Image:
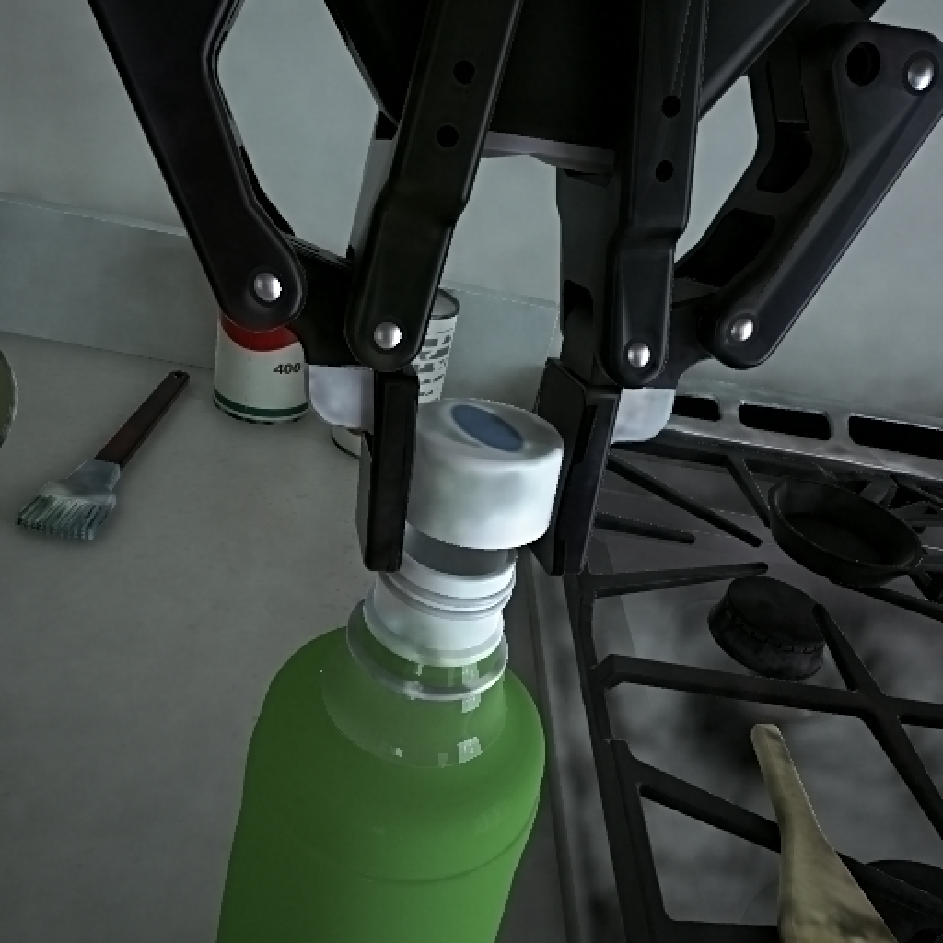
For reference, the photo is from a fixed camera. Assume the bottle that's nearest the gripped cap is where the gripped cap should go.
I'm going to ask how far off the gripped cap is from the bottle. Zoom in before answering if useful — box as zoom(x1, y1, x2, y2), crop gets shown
zoom(360, 340, 650, 630)
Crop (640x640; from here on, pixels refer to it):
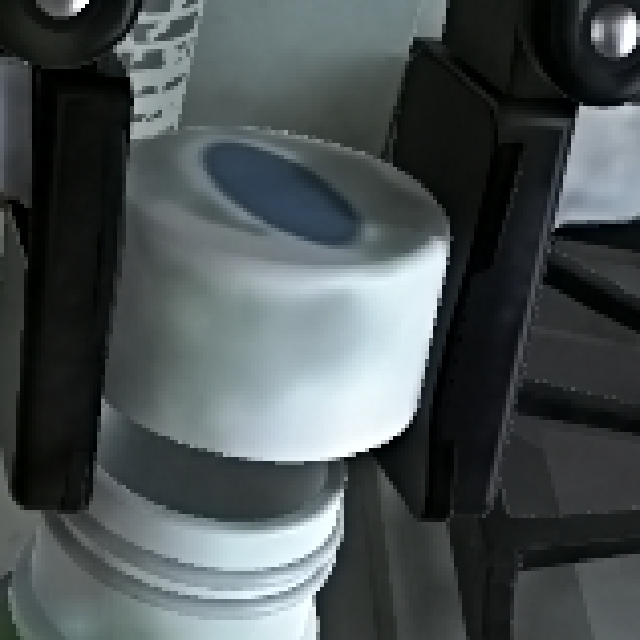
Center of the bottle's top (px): (206,439)
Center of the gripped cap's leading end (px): (249,369)
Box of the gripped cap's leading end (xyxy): [78, 289, 418, 462]
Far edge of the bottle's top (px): (224,365)
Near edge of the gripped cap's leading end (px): (228,456)
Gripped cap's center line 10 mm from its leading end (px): (266,266)
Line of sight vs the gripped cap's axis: 62 degrees
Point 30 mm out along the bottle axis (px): (278,133)
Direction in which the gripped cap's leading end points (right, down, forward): [-0.15, 0.89, 0.44]
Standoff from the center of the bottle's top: 7 mm
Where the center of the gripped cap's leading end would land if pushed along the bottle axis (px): (233,432)
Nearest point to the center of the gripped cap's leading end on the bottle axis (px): (221,375)

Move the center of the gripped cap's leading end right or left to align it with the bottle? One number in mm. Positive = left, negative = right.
2

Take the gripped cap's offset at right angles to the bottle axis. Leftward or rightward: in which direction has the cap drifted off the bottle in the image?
Rightward

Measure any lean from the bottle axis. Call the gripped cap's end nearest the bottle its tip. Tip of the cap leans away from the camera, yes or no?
No

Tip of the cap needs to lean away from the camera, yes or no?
Yes

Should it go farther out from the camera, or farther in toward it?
Farther in toward the camera, 2 mm.

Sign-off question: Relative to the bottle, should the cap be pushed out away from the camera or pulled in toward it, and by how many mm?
In toward the camera, 2 mm
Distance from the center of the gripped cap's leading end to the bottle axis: 3 mm
